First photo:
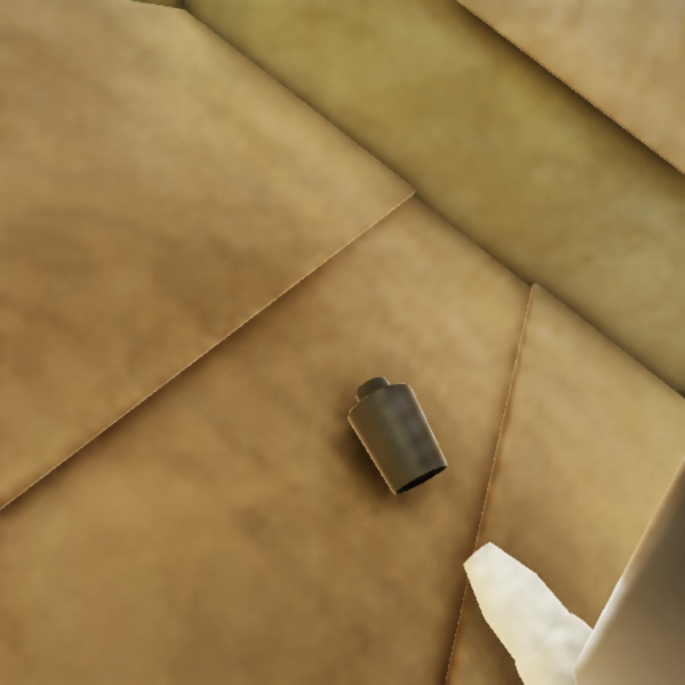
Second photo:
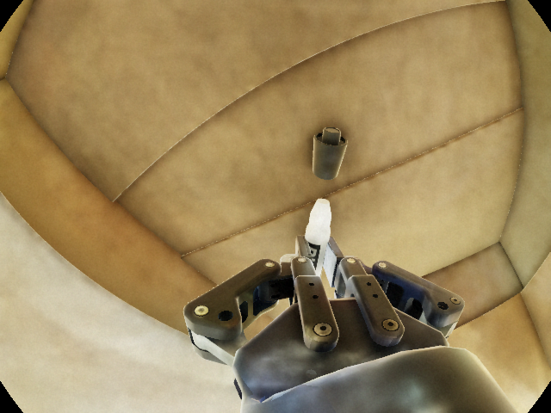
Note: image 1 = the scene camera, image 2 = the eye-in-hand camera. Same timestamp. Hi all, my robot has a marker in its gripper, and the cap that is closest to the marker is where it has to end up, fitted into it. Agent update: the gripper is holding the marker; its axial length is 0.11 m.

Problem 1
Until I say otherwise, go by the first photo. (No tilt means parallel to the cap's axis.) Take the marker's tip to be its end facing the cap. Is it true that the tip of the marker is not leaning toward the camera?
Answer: Yes
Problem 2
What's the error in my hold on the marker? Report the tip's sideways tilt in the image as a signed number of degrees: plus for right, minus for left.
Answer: -10°
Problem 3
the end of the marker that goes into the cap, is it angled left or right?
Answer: left
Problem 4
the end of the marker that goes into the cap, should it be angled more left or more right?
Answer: right
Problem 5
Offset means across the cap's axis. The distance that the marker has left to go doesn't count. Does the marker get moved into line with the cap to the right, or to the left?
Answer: left
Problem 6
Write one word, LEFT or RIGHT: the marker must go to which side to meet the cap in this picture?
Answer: LEFT
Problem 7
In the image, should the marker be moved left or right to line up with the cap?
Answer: Left
